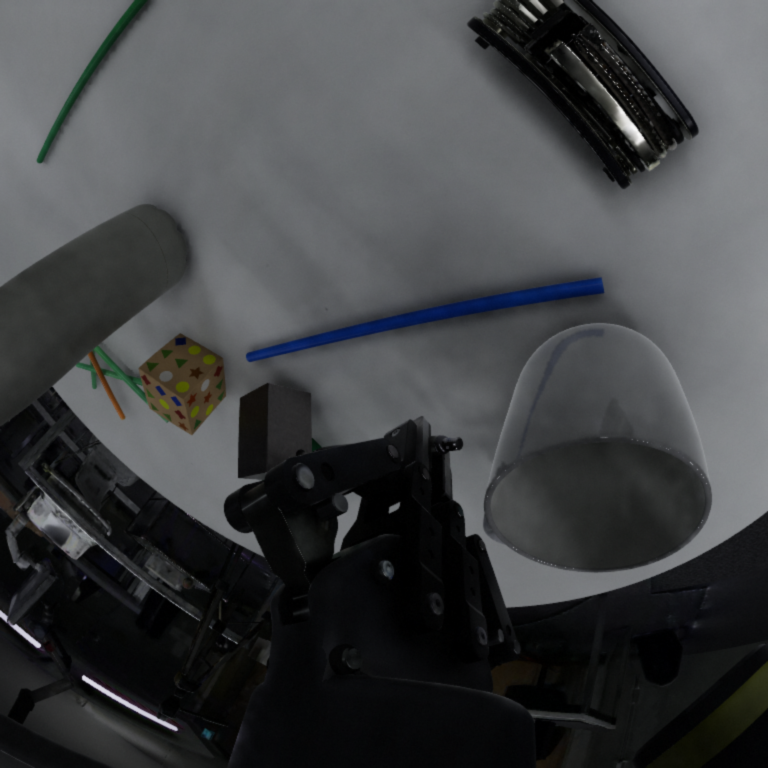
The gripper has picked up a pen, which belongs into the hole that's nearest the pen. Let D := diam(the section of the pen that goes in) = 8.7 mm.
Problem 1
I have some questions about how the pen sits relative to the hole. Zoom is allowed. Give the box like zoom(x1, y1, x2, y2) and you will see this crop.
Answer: zoom(250, 400, 350, 500)
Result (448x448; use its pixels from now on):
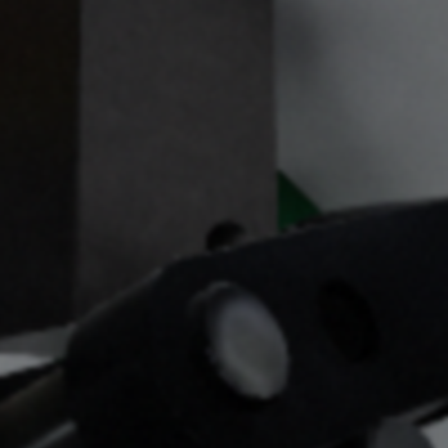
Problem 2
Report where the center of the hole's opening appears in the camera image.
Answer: (230, 251)
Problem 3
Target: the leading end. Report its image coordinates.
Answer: (288, 236)
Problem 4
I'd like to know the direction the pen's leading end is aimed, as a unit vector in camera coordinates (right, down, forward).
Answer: [-0.59, 0.17, 0.79]
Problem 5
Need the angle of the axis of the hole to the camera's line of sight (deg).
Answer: 37
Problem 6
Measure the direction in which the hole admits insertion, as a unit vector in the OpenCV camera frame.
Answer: [-0.73, 0.27, 0.63]
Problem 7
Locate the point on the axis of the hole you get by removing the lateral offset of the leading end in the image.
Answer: (278, 240)
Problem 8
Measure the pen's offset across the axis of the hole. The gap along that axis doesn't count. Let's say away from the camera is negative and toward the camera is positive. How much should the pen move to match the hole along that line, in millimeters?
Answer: +2 mm
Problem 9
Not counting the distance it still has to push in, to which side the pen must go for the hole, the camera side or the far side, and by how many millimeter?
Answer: To the camera side, 2 mm.
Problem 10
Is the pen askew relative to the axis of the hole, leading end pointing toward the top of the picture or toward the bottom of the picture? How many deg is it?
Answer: Can't tell exactly from this view: somewhere between 26 degrees up and 7 degrees down. A closer look or another angle would help.
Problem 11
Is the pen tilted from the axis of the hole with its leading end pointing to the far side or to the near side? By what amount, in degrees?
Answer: Can't tell exactly from this view: probably between 2 degrees to the far side and 35 degrees to the far side. A closer look or another angle would help.
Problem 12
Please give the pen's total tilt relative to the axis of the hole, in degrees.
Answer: 14
